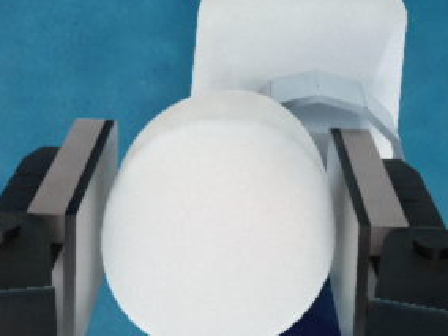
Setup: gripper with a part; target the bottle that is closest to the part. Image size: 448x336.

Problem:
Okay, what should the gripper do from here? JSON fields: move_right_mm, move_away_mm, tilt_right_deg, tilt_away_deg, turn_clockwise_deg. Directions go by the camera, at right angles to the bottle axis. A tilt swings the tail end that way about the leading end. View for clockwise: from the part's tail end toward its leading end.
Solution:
{"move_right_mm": 15.7, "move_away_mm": 0.7, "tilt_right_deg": -1, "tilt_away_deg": 10, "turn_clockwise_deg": 0}
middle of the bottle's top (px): (314, 183)
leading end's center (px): (221, 198)
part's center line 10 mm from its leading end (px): (219, 221)
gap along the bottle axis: 6.2 mm
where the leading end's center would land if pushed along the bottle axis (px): (223, 179)
